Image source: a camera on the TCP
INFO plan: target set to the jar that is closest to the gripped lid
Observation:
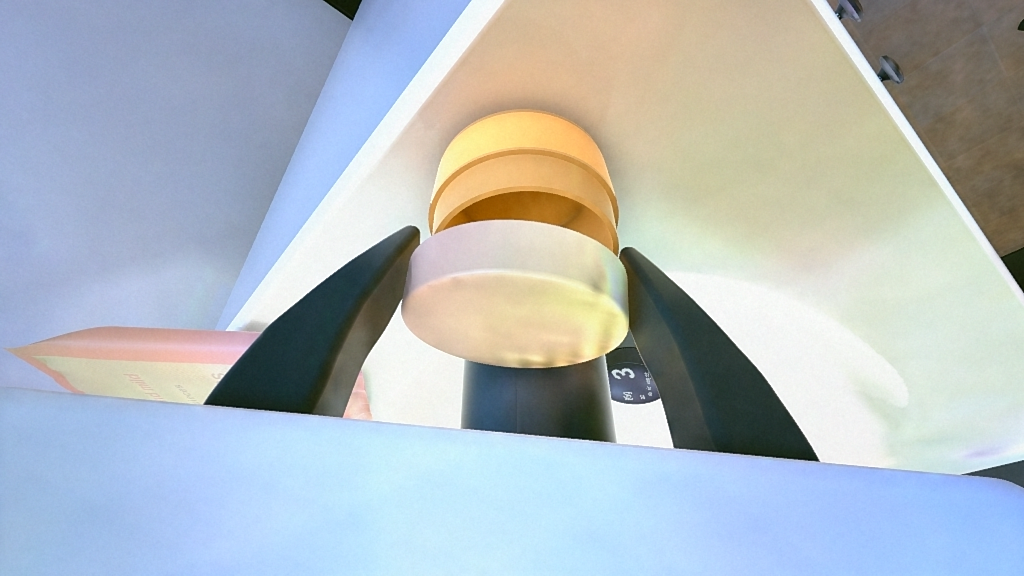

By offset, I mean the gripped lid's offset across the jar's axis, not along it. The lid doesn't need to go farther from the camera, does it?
Yes, it does.
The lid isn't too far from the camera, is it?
No, it isn't.
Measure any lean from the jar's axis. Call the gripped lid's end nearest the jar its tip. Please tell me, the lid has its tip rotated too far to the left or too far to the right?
Too far to the right.
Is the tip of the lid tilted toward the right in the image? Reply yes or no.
yes
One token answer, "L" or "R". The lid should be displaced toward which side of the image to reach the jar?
R
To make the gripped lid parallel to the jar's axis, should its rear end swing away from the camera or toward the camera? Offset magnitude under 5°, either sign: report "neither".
Toward
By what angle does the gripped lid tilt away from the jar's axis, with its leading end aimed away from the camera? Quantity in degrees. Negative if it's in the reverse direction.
-10
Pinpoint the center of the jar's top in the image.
(524, 258)
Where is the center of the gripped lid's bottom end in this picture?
(517, 282)
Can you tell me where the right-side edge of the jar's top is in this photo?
(619, 254)
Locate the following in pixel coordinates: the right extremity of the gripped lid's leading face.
(626, 287)
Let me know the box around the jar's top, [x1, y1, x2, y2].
[430, 185, 619, 312]
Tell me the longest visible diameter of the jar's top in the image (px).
189 px
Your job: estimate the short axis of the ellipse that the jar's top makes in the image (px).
126 px
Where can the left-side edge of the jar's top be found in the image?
(430, 261)
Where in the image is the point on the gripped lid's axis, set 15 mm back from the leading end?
(514, 323)
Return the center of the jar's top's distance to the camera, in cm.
18.4 cm
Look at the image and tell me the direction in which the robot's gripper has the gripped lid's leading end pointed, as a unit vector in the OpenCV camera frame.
[0.07, -0.88, 0.47]
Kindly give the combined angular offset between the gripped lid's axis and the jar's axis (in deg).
11°
